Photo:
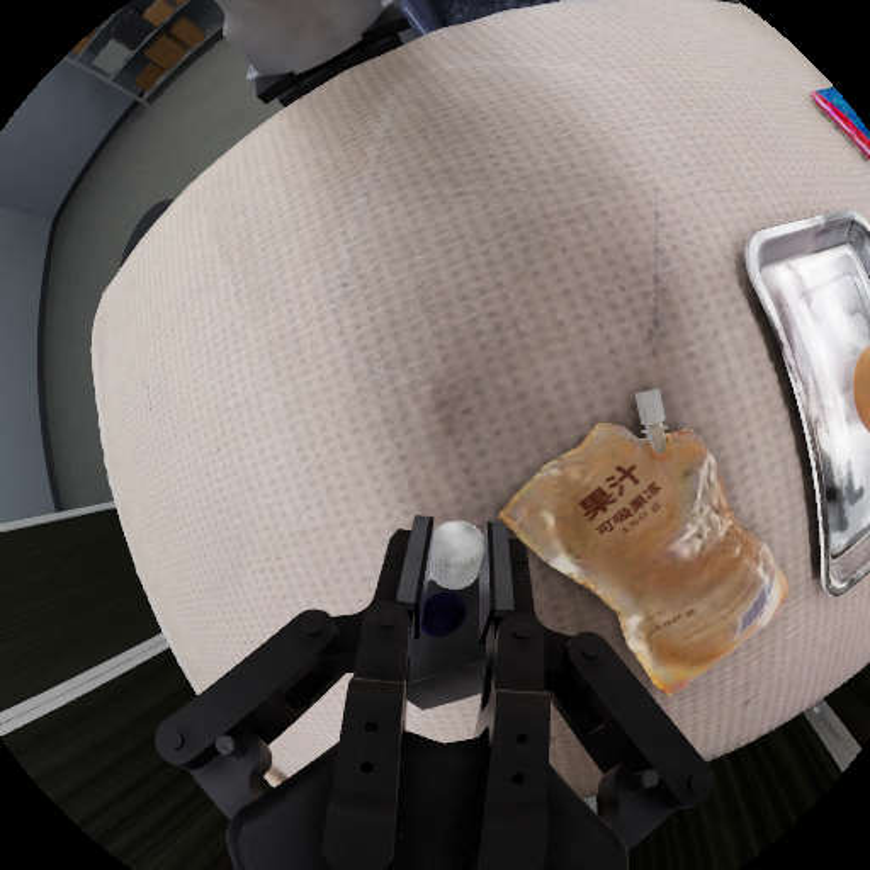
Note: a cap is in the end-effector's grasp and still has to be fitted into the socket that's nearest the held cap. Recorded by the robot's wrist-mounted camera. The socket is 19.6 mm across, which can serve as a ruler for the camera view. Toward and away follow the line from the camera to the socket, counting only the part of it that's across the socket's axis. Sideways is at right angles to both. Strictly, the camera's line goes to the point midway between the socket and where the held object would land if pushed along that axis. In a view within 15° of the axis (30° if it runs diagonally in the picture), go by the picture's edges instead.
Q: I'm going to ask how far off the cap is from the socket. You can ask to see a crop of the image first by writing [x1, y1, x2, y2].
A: [380, 510, 550, 680]
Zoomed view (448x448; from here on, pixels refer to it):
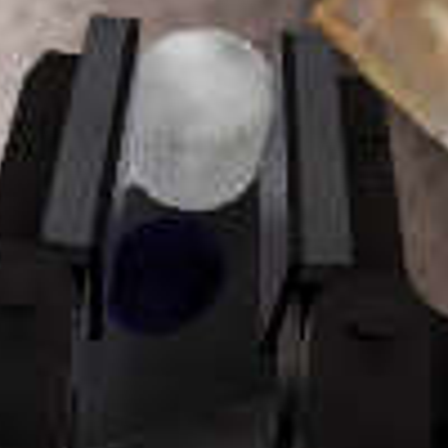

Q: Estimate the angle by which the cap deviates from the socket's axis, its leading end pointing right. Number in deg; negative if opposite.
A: -15

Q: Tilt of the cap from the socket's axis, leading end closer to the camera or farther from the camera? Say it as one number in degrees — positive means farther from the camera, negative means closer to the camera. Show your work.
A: Leading end at (193, 155)
20 mm back along its center line: (204, 82)
If it were straight, that would be at (149, 72)
The difference has a component of 29.8 px closer to the camera
At about 5.53 px/mm, that's 29.8 / 5.53 = 5.4 mm
Its rear end leans asin(5.4 / 20) = 16° that way, so its leading end points farther from the camera
=> 16

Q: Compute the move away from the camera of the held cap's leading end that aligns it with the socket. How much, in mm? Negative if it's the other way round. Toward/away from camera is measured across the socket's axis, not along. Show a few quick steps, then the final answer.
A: Leading end at (193, 155), socket at (160, 273)
Gap along the axis ≈ 14.1 mm
Pushed straight in, it lands at (220, 204)
Its miss has a component of 29.2 px farther from the camera
Scale that way ≈ 5.21 px/mm
Offset = 29.2 / 5.21 = 5.6 mm
=> -5.6

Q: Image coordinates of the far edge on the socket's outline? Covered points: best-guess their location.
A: (135, 229)

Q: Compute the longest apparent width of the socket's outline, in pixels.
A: 129 px

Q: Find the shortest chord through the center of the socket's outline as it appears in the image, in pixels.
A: 104 px

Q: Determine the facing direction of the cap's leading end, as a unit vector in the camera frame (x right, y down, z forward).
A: [-0.03, 0.76, 0.65]
